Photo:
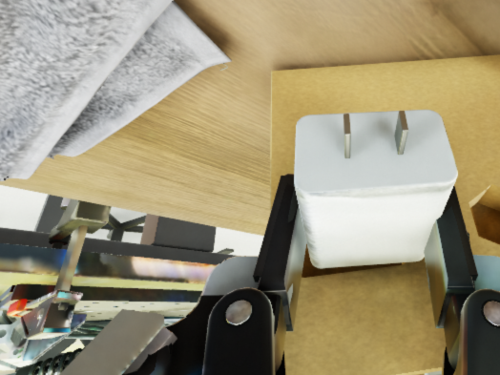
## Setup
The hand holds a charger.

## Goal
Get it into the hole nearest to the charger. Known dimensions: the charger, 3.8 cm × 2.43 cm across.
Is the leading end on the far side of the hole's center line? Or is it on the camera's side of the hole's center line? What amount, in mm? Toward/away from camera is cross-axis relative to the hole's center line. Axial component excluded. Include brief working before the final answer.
Leading end at [366, 231], hole at [349, 233]
Gap along the axis ≈ 4.6 mm
Pushed straight in, it lands at [365, 235]
Its miss has a component of 1.3 px towards the camera
Scale that way ≈ 2.76 px/mm
Offset = 1.3 / 2.76 = 0.5 mm
Final answer: Camera's side, 0.5 mm
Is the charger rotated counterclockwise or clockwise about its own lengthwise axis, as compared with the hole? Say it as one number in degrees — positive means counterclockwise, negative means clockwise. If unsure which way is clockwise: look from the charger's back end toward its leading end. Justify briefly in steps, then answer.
Across its leading end, its midline runs from [310, 235] to [419, 228]
Matched to the hole, that would run from [310, 238] to [419, 225]
So it's rolled about 3° clockwise
Final answer: -3
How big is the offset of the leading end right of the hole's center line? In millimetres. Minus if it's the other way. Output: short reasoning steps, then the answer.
Leading end at [366, 231], hole at [349, 233]
Gap along the axis ≈ 4.6 mm
Pushed straight in, it lands at [365, 235]
Its miss has a component of 16.5 px right
Scale that way ≈ 2.8 px/mm
Offset = 16.5 / 2.8 = 5.9 mm
Final answer: 5.9
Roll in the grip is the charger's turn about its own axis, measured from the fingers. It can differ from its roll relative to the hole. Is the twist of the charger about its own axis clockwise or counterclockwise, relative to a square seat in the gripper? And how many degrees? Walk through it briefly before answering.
Across its leading end, its midline runs from [310, 235] to [419, 228]
Square in the fingers, that would run from [311, 230] to [420, 232]
So it's rolled about 5° counterclockwise
Final answer: Counterclockwise, 5°
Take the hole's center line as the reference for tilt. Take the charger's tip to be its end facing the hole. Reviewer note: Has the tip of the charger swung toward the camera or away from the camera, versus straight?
The tip has swung 7° toward the camera.
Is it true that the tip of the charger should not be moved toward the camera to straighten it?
Yes
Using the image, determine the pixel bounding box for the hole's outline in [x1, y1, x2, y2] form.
[292, 194, 410, 279]
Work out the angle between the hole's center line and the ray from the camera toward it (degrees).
17°
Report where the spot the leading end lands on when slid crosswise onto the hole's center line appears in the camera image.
[349, 229]
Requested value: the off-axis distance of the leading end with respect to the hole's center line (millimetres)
5.9 mm
